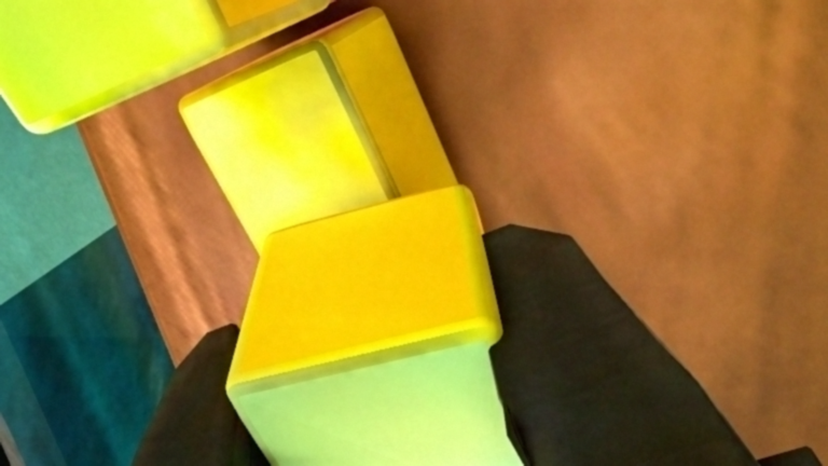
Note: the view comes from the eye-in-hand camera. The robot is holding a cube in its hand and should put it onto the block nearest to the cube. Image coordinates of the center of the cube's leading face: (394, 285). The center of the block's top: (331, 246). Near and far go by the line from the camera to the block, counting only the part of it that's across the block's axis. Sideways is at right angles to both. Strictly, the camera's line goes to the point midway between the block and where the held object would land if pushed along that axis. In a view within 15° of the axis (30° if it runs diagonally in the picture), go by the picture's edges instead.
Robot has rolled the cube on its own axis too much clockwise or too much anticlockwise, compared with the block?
clockwise

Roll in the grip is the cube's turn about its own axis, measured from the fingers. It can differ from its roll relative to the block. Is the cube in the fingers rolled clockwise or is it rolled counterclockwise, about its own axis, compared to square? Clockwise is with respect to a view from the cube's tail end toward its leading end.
clockwise

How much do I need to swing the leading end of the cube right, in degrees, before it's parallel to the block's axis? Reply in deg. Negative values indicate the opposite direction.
17

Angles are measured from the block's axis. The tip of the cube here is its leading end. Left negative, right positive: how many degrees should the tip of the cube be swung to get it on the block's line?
17°

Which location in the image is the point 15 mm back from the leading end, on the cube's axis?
(395, 358)

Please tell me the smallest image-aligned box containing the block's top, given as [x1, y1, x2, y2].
[167, 33, 482, 404]

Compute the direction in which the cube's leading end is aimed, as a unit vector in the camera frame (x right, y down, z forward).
[-0.03, -0.56, 0.83]

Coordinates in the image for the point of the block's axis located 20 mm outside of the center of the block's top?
(278, 316)

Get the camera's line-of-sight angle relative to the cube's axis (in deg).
38

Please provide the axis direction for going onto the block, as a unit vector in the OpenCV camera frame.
[0.26, -0.46, 0.85]

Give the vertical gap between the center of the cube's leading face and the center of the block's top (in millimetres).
8.2

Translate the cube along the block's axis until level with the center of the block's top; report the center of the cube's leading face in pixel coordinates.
(409, 257)

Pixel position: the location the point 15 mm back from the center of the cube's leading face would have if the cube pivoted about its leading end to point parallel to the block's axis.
(361, 346)

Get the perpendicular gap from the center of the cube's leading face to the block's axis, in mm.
13.0
